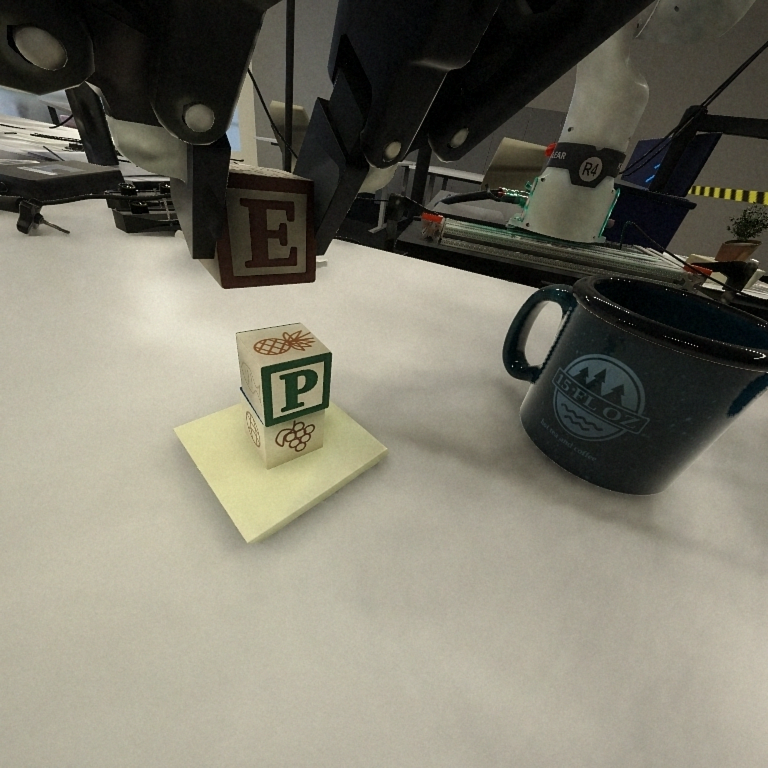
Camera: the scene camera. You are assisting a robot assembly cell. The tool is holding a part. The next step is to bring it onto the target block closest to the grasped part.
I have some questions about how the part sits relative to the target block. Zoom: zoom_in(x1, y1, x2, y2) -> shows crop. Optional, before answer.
zoom_in(130, 110, 430, 410)
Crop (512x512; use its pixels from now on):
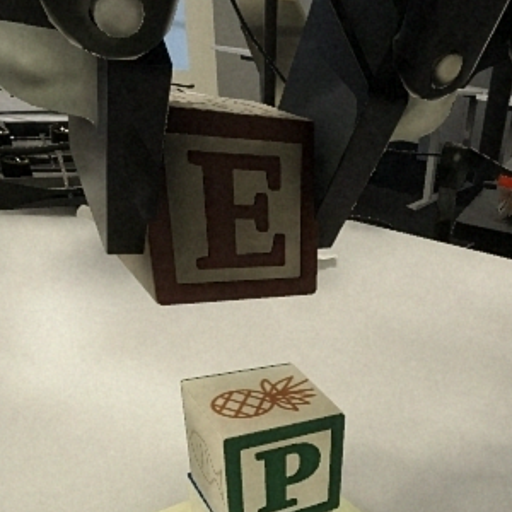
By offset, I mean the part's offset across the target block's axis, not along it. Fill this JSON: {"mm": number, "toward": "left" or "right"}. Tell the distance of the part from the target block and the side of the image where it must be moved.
{"mm": 8.4, "toward": "right"}
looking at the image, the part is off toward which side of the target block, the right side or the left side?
the left side
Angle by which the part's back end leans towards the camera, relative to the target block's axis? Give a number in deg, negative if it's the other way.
-1
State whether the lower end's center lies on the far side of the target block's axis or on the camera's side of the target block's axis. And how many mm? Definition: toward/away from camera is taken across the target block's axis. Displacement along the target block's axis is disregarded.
Camera's side, 6.1 mm
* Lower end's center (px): x=215, y=275
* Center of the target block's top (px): x=262, y=396
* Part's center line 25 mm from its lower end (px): x=205, y=131
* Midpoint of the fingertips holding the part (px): x=211, y=207
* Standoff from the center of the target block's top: 30.8 mm
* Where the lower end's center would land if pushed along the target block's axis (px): x=225, y=409
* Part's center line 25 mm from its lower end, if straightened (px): x=205, y=131
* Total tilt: 1°
